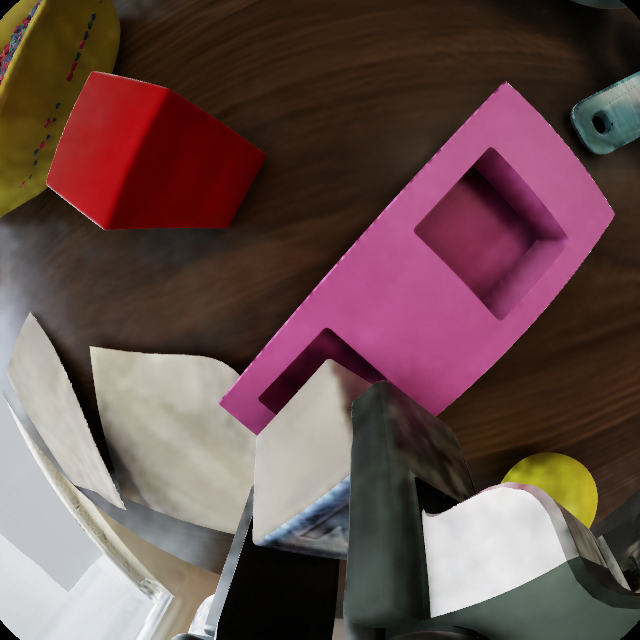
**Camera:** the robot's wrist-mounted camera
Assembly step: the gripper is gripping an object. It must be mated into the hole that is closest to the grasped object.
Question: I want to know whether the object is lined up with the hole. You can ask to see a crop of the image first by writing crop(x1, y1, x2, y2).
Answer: crop(240, 270, 520, 550)
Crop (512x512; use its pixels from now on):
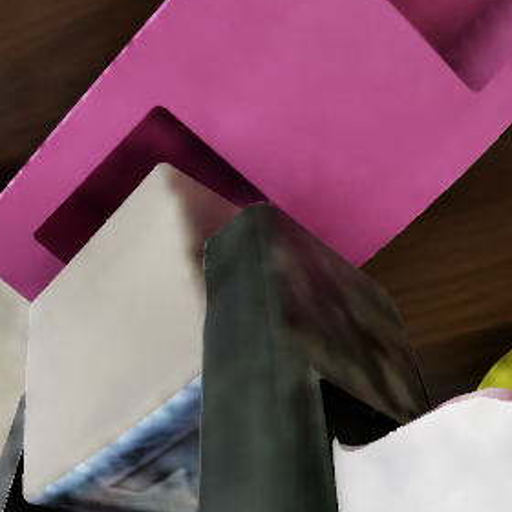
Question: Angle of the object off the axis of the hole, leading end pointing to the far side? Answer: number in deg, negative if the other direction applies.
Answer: -6
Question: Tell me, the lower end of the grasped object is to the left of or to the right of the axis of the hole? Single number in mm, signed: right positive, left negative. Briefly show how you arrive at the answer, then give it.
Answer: Leading end at [179, 282], hole at [172, 244]
Gap along the axis ≈ 7.1 mm
Pushed straight in, it lands at [184, 254]
Its miss has a component of 14.1 px right
Scale that way ≈ 7.16 px/mm
Offset = 14.1 / 7.16 = 2.0 mm
Answer: 2.0
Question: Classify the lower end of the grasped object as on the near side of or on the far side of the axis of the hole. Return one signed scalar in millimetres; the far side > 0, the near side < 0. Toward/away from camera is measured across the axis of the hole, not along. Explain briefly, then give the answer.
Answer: Leading end at [179, 282], hole at [172, 244]
Gap along the axis ≈ 7.1 mm
Pushed straight in, it lands at [184, 254]
Its miss has a component of 7.5 px to the far side
Scale that way ≈ 6.0 px/mm
Offset = 7.5 / 6.0 = 1.2 mm
Answer: 1.2
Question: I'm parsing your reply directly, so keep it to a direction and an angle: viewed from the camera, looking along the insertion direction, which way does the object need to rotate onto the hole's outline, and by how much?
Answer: clockwise 2°
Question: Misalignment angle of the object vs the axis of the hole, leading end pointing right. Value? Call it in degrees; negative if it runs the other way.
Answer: -18
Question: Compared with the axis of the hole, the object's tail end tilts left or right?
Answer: right
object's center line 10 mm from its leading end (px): [195, 339]
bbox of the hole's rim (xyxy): [31, 100, 322, 354]
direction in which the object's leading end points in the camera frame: [-0.14, -0.39, 0.91]
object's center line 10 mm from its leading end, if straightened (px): [169, 331]
